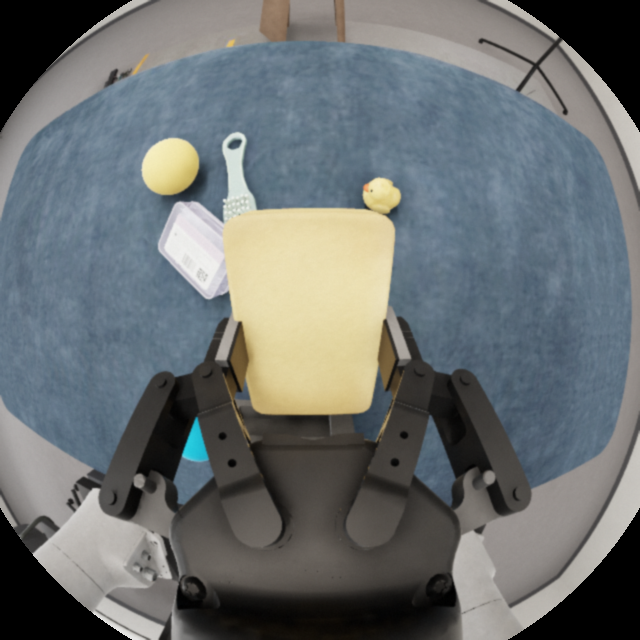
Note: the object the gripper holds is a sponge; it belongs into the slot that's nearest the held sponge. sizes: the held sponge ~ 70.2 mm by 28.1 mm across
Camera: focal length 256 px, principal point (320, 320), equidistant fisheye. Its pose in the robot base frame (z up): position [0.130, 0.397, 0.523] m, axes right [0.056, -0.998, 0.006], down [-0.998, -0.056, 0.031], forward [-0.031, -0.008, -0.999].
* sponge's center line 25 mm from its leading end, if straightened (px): (310, 368)
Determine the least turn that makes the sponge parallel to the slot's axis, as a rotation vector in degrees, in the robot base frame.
[0, 3, 0]
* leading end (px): (311, 399)
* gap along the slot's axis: 30.3 mm
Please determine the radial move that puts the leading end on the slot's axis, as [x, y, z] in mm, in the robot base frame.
[1.8, 22.8, -7.1]
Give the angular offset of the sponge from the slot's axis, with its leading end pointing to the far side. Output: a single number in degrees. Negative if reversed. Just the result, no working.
3
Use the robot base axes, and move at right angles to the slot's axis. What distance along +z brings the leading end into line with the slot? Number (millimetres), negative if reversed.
-7.1
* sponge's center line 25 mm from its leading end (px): (311, 369)
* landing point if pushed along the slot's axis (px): (312, 429)
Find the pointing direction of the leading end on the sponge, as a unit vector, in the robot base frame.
[-0.89, -0.05, -0.45]
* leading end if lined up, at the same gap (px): (277, 390)
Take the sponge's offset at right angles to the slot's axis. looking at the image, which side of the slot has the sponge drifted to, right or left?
right
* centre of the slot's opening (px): (281, 421)
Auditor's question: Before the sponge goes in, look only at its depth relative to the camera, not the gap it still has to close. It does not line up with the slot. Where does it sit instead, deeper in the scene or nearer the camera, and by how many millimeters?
Nearer the camera, 10.6 mm
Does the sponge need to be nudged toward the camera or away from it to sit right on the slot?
Away from it
